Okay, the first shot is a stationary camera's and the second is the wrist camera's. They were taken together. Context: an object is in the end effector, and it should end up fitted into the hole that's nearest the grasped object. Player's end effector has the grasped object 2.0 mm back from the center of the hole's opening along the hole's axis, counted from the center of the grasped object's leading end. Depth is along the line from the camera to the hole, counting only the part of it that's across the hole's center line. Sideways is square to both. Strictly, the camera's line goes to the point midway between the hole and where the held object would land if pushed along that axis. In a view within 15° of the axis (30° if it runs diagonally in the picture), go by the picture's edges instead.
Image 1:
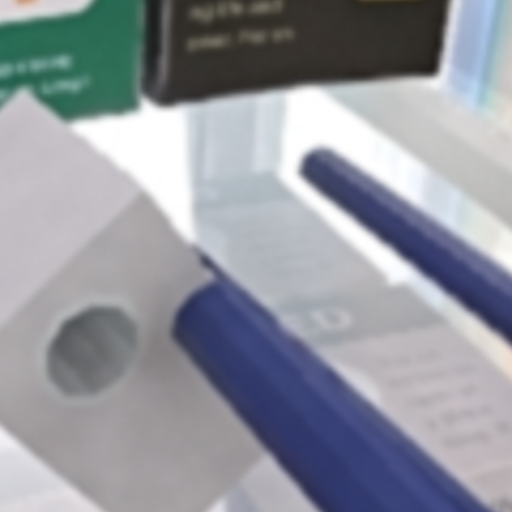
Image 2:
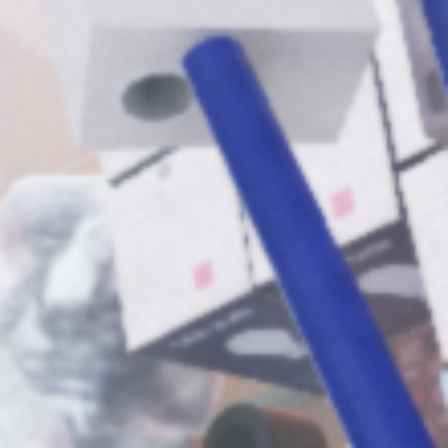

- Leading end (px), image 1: [207, 315]
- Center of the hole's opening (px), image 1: [92, 351]
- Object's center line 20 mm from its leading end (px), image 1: [330, 451]
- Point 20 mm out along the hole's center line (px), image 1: [197, 468]
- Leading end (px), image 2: [211, 57]
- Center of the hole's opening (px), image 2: [158, 97]
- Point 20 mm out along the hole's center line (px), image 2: [194, 228]
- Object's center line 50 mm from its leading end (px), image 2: [377, 414]
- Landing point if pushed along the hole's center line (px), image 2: [207, 44]
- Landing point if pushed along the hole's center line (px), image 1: [197, 306]
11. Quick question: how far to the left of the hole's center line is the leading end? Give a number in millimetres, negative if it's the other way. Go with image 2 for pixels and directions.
-7.8
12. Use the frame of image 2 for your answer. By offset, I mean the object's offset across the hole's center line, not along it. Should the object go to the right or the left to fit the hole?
It should go to the left.
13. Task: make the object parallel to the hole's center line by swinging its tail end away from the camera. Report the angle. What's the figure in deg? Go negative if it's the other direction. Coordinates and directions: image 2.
-6
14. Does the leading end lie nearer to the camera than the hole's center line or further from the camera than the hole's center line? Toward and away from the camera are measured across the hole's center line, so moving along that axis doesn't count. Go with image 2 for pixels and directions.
Nearer
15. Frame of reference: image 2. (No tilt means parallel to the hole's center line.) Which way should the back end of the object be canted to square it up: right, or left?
It should be canted left.
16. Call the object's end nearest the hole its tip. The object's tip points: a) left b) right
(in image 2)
a
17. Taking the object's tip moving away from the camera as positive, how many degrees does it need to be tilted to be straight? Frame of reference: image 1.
9°
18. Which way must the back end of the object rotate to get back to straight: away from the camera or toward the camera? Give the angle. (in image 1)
Toward the camera, 9°
